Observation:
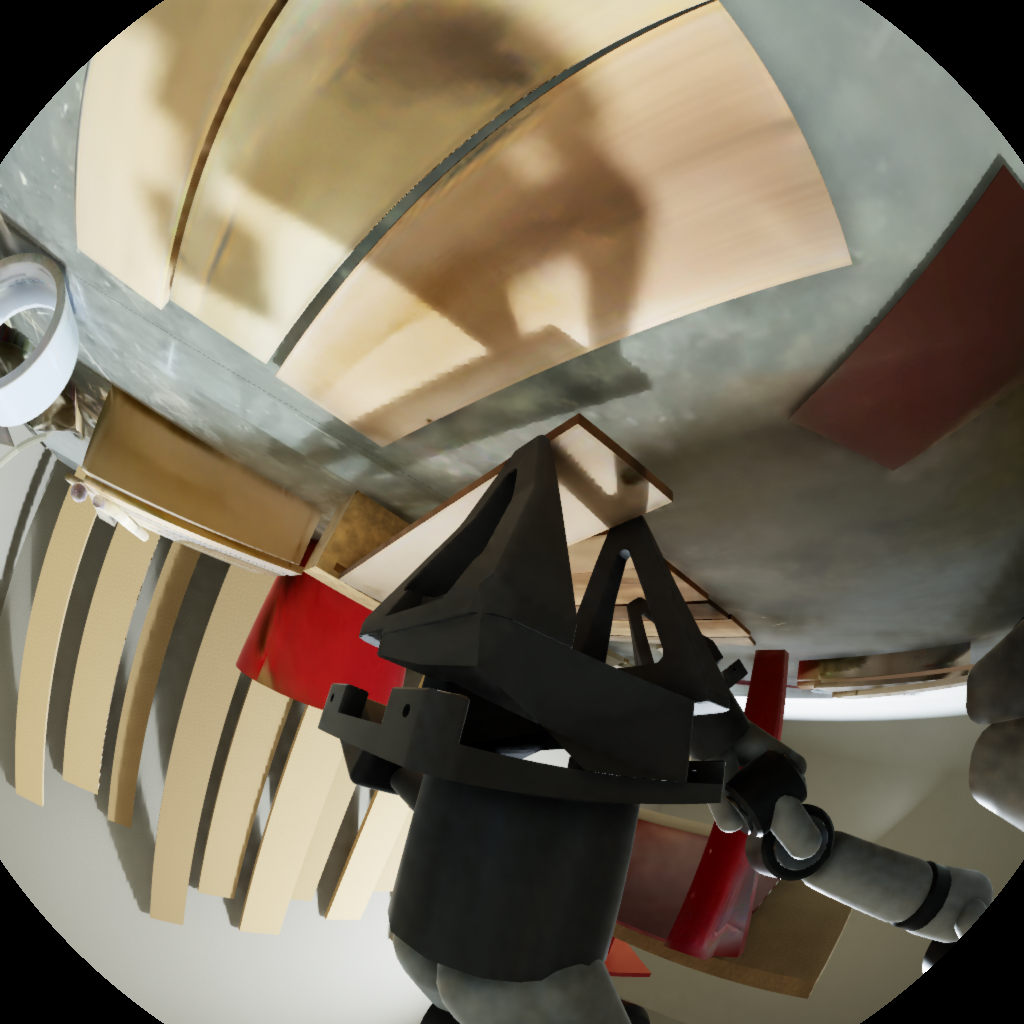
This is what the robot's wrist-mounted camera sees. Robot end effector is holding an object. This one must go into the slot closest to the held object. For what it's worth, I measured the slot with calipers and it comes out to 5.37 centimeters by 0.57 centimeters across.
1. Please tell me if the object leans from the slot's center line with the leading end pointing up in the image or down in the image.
down
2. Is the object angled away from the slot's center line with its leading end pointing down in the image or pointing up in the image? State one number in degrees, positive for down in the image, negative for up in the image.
10
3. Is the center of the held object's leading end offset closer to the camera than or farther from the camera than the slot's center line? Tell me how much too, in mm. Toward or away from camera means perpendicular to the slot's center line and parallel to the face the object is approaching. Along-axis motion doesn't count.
3 mm farther
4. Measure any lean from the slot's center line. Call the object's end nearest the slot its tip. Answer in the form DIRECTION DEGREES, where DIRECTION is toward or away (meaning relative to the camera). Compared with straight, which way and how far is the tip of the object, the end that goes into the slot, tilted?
toward 4
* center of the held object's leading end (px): [370, 593]
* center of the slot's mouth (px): [366, 584]
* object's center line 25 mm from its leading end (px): [384, 586]
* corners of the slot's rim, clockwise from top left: [336, 562], [398, 598], [395, 605], [333, 569]
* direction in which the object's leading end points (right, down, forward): [-0.63, 0.34, 0.69]
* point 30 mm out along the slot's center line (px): [380, 583]
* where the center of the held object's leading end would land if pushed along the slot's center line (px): [370, 593]
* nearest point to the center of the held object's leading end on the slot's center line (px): [366, 584]
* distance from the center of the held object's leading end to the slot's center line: 7 mm
